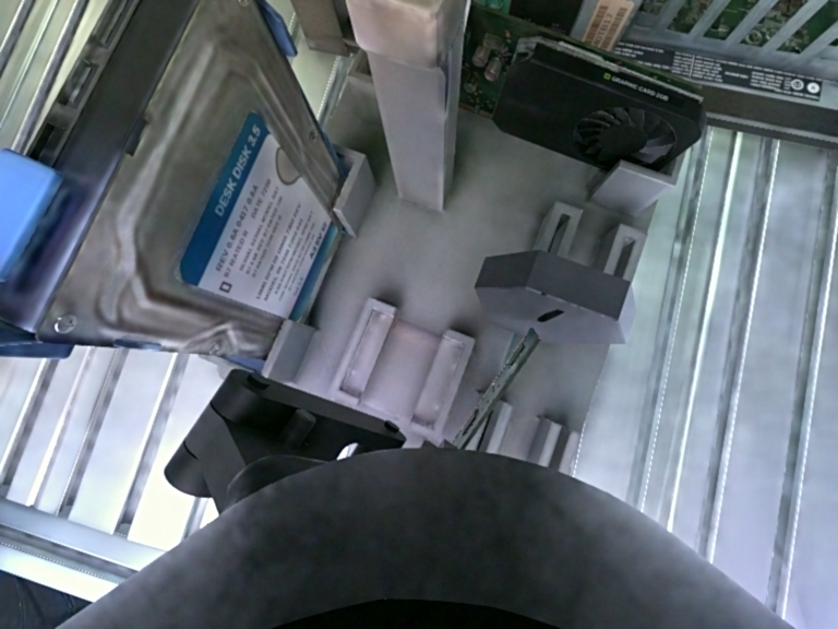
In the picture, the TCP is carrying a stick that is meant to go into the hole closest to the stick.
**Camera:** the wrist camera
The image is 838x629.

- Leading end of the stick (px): [535, 332]
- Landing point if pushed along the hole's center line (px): [541, 314]
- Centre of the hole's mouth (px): [548, 316]
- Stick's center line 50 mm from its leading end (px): [468, 428]

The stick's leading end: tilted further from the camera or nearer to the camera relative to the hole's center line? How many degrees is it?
Nearer, 14°

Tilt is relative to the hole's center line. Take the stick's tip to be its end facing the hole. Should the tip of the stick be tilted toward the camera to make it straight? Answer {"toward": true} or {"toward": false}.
{"toward": false}

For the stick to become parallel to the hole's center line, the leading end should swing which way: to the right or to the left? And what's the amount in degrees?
Left, 15°

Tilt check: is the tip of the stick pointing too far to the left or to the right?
right
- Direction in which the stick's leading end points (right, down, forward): [0.52, -0.84, -0.19]
